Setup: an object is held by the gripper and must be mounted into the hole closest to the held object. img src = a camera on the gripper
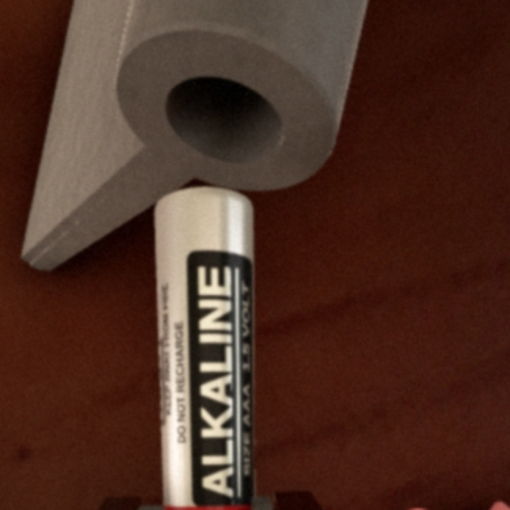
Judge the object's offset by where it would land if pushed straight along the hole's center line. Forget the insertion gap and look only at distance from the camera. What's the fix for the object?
Move it away from the camera.

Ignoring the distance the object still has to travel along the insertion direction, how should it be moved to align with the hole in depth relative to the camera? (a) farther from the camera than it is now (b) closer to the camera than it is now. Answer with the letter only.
a

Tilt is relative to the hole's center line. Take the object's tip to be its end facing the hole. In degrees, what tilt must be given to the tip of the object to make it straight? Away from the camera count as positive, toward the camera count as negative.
+5°

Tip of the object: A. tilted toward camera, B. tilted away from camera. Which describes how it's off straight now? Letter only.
A

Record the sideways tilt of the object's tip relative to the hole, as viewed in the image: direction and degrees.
Left, 15°

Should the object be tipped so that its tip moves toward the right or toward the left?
Its tip should move toward the right.
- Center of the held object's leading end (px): x=203, y=206
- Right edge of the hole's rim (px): x=282, y=142
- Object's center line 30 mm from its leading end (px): x=209, y=495
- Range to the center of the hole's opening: 8.4 cm
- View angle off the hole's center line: 58°
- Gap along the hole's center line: 10.2 mm
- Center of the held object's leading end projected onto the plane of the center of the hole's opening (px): x=225, y=107
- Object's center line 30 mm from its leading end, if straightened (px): x=141, y=487
